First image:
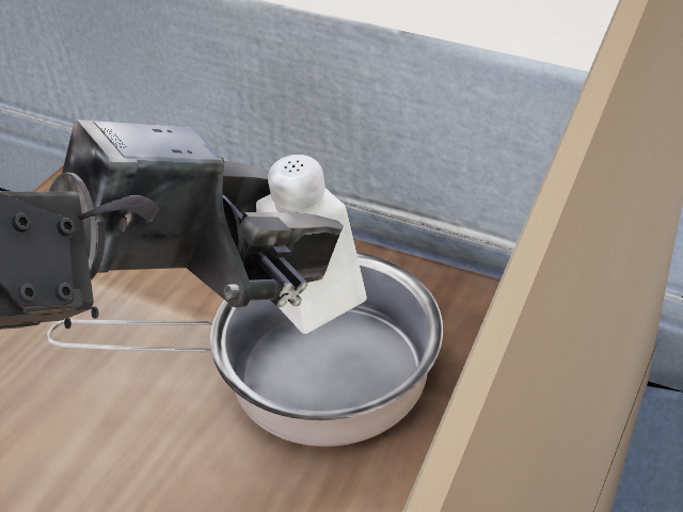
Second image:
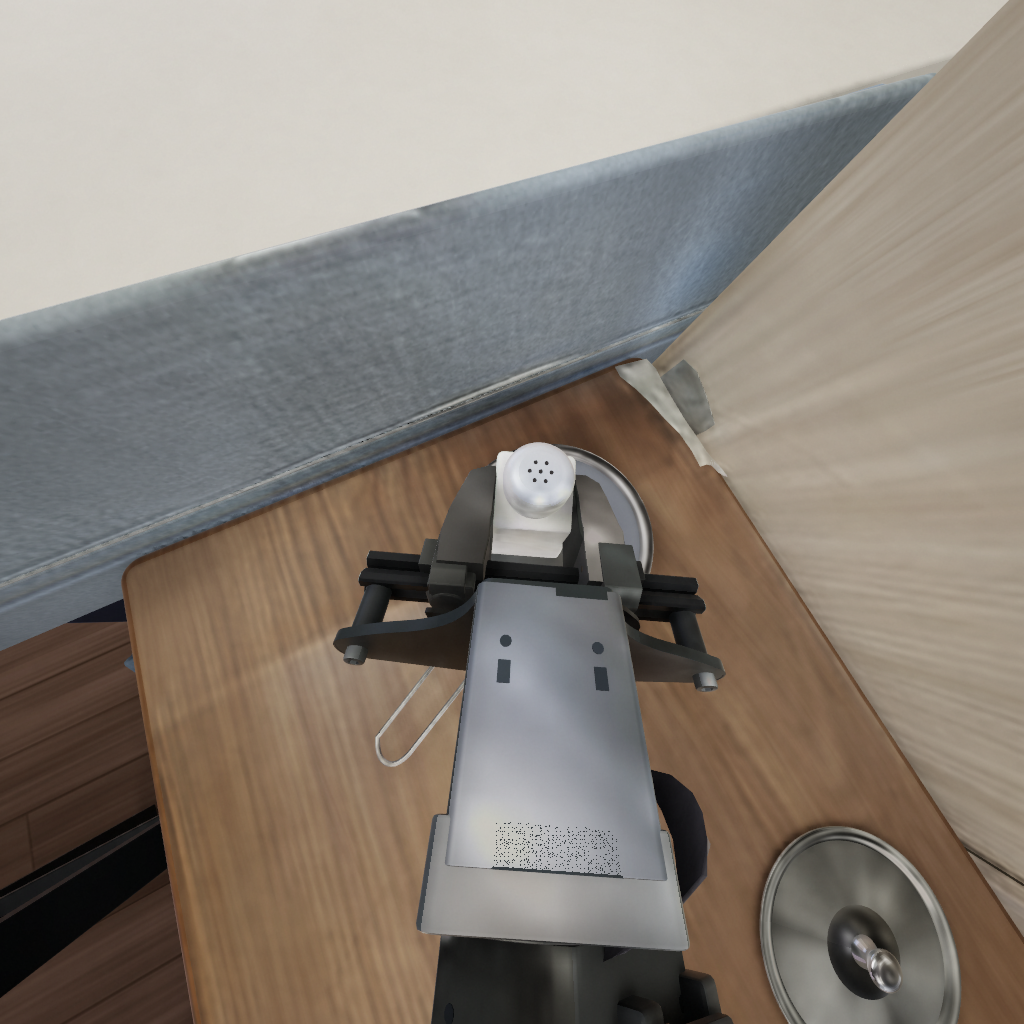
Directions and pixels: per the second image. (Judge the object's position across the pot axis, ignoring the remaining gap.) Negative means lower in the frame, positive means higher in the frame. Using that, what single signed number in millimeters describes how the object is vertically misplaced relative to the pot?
+5.8 mm
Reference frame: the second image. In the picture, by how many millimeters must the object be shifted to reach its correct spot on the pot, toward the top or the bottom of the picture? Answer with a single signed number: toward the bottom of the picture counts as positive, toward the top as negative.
+5.8 mm
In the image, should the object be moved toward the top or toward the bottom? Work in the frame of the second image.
Bottom
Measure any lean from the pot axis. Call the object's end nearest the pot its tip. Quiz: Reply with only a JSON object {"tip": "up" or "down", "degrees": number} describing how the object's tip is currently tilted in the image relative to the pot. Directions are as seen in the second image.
{"tip": "up", "degrees": 3}
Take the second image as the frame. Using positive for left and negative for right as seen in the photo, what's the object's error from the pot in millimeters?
+14.8 mm
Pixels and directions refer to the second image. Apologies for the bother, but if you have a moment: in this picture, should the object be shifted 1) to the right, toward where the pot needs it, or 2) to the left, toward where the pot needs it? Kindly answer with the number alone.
1
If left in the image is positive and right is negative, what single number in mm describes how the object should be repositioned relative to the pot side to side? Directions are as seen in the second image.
-14.8 mm
